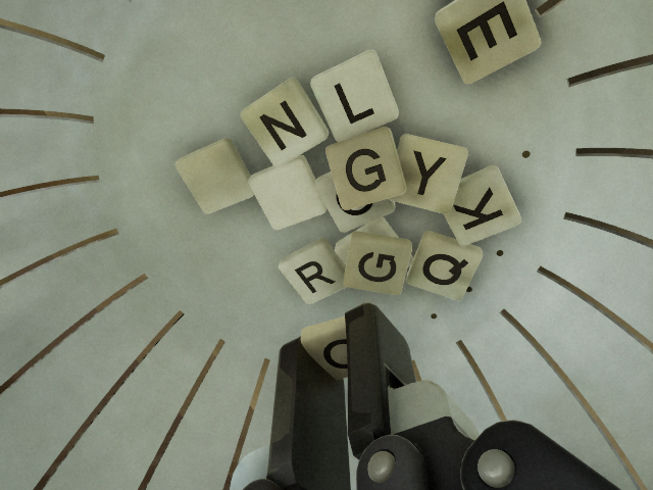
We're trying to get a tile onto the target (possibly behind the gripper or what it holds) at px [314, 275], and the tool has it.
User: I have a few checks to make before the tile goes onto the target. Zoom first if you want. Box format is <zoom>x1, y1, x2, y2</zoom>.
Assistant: <zoom>210, 150, 490, 430</zoom>
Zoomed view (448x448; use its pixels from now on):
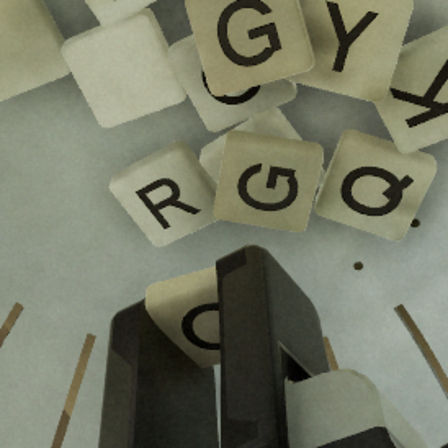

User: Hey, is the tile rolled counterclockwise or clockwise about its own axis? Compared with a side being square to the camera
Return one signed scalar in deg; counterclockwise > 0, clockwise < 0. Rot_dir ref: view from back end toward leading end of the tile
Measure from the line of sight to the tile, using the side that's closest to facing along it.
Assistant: 19

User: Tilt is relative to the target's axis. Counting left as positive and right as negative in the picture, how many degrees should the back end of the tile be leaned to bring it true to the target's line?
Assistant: 7°

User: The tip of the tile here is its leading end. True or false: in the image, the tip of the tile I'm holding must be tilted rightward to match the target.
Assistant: True

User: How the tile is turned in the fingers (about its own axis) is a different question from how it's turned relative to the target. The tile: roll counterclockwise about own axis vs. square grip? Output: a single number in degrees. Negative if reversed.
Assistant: -13

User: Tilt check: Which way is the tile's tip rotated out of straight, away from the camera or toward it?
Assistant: The tip is rotated 5° toward the camera.

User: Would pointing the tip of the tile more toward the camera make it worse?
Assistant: Yes

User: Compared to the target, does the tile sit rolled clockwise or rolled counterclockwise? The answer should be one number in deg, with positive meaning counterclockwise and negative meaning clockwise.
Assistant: -12

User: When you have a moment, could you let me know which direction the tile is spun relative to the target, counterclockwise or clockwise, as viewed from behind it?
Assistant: Clockwise
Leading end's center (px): [215, 306]
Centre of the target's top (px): [167, 201]
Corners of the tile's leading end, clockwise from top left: [143, 284], [250, 254], [284, 327], [185, 353]
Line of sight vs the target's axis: 34°
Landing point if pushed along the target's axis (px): [227, 212]
